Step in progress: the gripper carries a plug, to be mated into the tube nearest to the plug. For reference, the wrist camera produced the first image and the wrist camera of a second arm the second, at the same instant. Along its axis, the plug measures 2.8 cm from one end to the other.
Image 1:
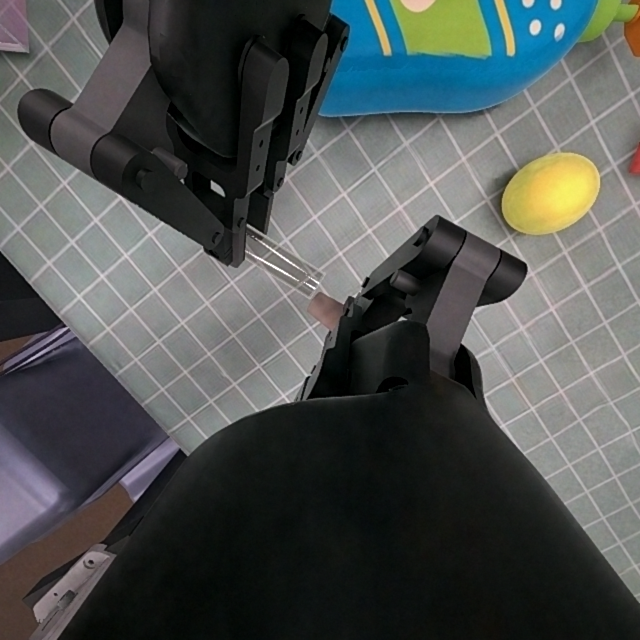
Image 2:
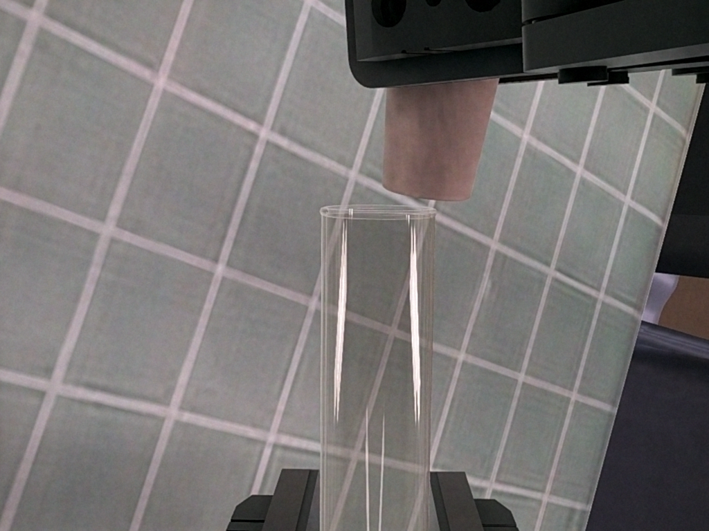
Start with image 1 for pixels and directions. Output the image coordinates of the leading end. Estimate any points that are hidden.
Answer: (313, 301)
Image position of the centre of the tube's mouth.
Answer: (317, 286)
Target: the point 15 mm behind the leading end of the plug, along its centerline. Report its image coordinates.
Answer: (332, 314)
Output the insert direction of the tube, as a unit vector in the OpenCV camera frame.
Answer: [-0.85, -0.52, -0.07]
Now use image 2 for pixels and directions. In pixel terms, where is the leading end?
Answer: (425, 193)
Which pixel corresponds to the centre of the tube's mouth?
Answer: (378, 208)
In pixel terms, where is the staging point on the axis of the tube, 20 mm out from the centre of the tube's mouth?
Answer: (379, 86)
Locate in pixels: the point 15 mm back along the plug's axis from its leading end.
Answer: (438, 105)
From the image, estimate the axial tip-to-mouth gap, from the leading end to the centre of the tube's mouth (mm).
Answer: 2 mm
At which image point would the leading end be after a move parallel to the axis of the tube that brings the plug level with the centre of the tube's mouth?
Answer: (425, 207)
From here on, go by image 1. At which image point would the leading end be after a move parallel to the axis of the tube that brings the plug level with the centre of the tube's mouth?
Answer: (309, 299)
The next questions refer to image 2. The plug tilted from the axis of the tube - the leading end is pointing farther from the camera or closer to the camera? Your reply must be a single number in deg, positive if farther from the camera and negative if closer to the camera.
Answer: 7
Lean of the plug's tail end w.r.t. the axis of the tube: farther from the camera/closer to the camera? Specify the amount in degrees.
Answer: closer, 7°
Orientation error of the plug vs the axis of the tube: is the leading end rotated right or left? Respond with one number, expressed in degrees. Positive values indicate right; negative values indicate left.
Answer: -7
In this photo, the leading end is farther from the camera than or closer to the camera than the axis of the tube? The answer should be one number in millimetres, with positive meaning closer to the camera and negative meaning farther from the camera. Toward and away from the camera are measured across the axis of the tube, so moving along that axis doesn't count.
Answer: -5
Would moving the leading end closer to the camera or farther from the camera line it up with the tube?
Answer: closer
